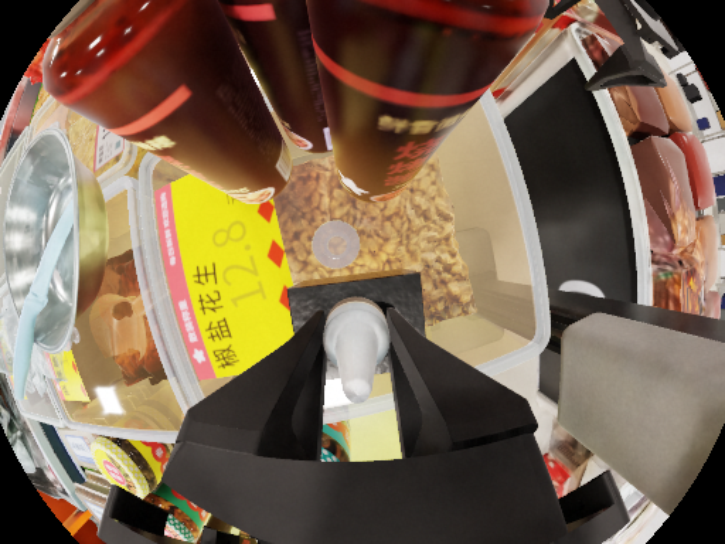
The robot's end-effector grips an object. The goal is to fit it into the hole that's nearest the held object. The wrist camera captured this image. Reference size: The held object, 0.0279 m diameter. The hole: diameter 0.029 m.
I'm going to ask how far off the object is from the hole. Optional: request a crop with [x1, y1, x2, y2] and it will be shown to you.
[260, 260, 450, 450]
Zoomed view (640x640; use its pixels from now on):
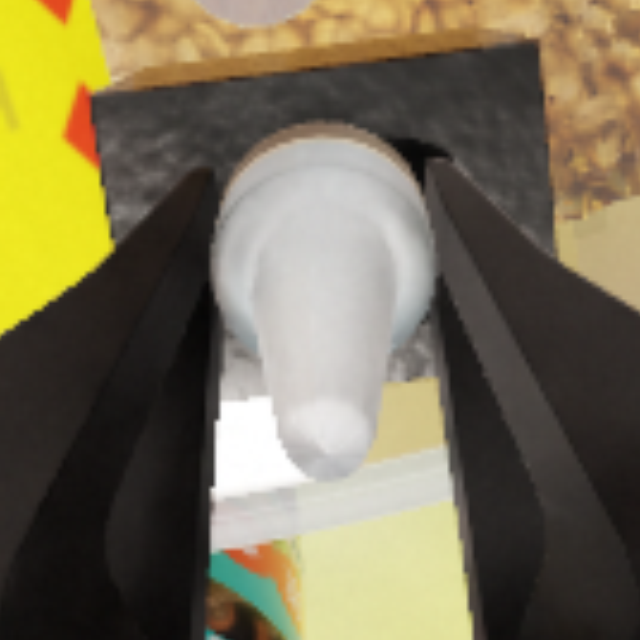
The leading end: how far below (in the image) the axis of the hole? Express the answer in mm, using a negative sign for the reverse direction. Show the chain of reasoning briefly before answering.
Leading end at (322,219), hole at (389,236)
Gap along the axis ≈ 3.2 mm
Pushed straight in, it lands at (322,213)
Its miss has a component of 23.7 px up in the image
Scale that way ≈ 6.8 px/mm
Offset = 23.7 / 6.8 = 3.5 mm
So: -3.5
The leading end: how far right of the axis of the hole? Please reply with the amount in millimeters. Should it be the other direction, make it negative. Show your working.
Leading end at (322,219), hole at (389,236)
Gap along the axis ≈ 3.2 mm
Pushed straight in, it lands at (322,213)
Its miss has a component of 66.9 px left
Scale that way ≈ 7.07 px/mm
Offset = 66.9 / 7.07 = 9.5 mm
So: -9.5
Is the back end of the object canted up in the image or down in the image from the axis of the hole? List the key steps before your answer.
Leading end at (322,219)
50 mm back along its center line: (328,400)
If it were straight, that would be at (330,363)
The difference has a component of 37.9 px down in the image
At about 10.46 px/mm, that's 37.9 / 10.46 = 3.6 mm
Its back end leans asin(3.6 / 50) = 4° that way, so its leading end points up in the image
So: down
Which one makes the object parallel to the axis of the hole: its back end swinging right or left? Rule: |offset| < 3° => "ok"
ok
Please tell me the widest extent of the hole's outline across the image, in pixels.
205 px
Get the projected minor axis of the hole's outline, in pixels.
193 px
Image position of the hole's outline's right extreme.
(490,234)
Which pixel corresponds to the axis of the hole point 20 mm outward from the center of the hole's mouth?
(403,280)
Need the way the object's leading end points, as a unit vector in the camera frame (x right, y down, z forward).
[-0.03, -0.12, 0.99]
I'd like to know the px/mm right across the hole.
7.0
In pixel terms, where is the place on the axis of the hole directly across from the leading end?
(391,242)
